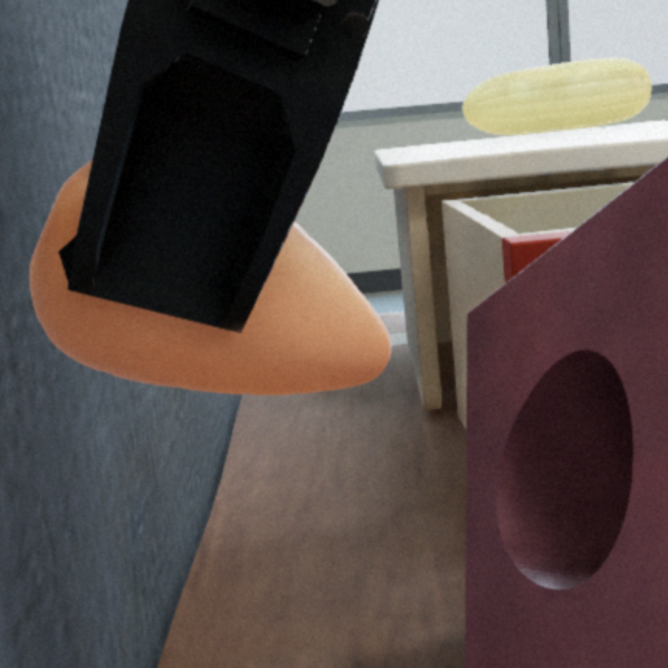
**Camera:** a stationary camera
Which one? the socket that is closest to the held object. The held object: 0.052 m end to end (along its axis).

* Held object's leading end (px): [386, 360]
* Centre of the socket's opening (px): [560, 469]
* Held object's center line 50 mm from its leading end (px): [63, 232]
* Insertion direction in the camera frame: [0.89, 0.21, 0.41]
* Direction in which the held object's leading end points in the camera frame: [0.86, 0.35, 0.36]
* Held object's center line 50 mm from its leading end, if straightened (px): [48, 283]
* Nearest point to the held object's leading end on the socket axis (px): [415, 441]
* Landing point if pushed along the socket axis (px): [520, 390]
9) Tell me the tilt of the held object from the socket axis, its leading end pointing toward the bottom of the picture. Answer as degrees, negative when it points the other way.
+8
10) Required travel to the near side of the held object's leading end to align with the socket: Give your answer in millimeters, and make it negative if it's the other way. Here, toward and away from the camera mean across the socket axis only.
+16
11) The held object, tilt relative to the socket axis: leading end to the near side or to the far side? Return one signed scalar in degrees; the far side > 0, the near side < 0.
-2
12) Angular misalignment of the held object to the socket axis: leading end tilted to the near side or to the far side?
Near side
